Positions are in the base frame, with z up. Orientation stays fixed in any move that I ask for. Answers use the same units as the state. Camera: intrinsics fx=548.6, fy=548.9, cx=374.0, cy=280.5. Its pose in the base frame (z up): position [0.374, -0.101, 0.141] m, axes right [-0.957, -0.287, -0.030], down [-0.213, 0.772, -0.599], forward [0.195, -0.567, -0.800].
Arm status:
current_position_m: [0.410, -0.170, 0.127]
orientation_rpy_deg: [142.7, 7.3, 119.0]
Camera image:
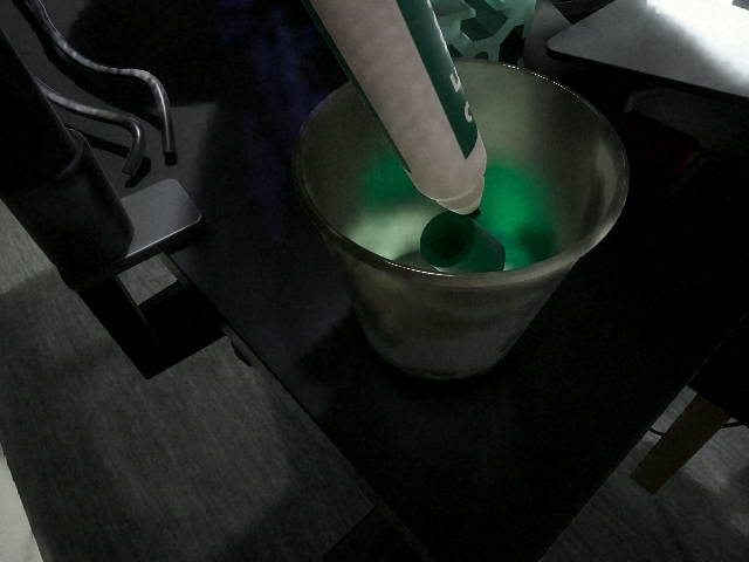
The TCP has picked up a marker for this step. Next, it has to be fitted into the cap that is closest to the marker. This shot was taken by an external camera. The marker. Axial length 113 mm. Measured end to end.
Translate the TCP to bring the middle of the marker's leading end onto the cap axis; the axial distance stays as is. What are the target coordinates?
[0.418, -0.167, 0.122]
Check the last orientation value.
[142.7, 7.3, 119.0]
